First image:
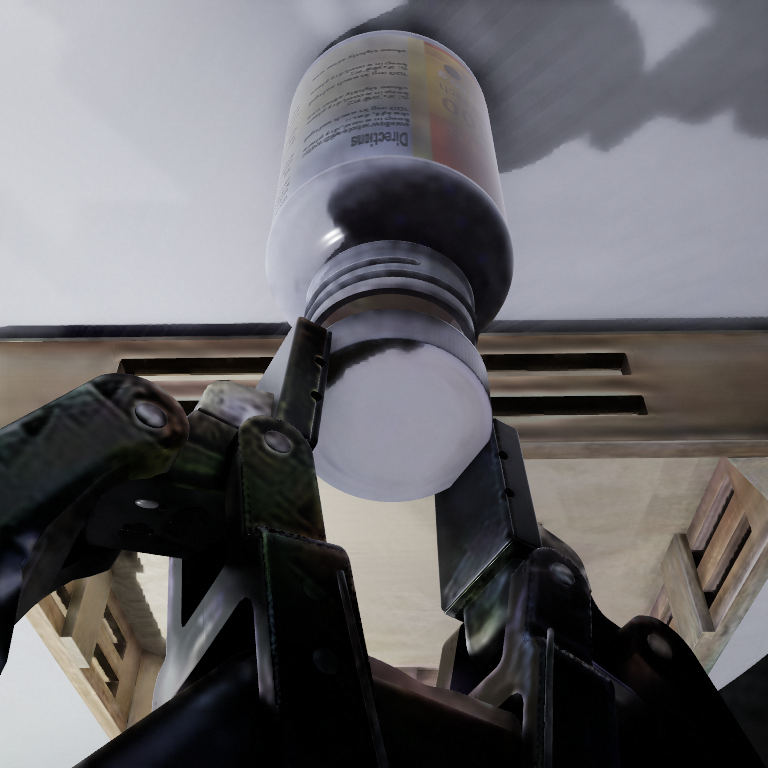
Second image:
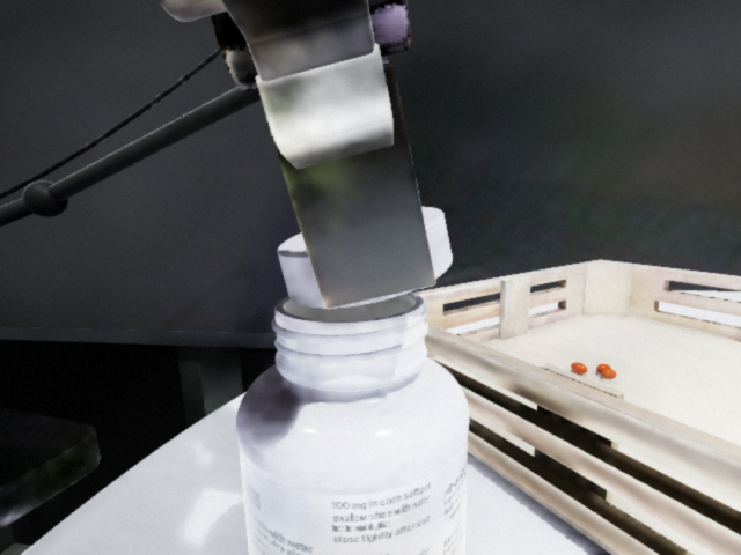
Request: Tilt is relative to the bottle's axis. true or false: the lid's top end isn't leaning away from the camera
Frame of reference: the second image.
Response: true
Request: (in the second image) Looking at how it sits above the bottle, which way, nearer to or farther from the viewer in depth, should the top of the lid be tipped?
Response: Away from the viewer
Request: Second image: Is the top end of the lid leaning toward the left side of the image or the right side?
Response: Left side
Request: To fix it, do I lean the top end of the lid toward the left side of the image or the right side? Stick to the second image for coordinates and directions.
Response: Right side
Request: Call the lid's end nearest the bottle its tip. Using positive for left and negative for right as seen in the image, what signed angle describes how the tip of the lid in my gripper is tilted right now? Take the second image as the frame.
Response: -11°
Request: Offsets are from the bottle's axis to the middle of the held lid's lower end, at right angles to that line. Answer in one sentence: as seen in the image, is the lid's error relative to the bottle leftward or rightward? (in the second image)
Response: Its error is rightward.
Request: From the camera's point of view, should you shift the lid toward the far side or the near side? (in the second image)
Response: The near side
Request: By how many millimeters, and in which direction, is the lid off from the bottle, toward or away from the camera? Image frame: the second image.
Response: 3 mm away from the camera
